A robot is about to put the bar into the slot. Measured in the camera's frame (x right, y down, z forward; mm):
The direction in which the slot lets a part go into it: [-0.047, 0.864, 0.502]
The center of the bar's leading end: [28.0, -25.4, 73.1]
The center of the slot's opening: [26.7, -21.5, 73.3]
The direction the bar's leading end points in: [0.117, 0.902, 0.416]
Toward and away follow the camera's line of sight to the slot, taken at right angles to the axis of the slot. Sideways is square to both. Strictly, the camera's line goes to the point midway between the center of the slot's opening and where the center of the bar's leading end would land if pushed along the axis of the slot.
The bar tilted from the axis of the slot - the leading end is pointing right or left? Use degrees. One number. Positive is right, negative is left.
10.7
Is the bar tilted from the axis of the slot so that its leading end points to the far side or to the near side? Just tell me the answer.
near side
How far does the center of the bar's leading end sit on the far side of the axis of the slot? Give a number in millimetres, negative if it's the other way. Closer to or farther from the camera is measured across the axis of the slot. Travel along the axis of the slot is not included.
2
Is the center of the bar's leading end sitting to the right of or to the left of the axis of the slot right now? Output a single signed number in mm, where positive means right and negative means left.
0
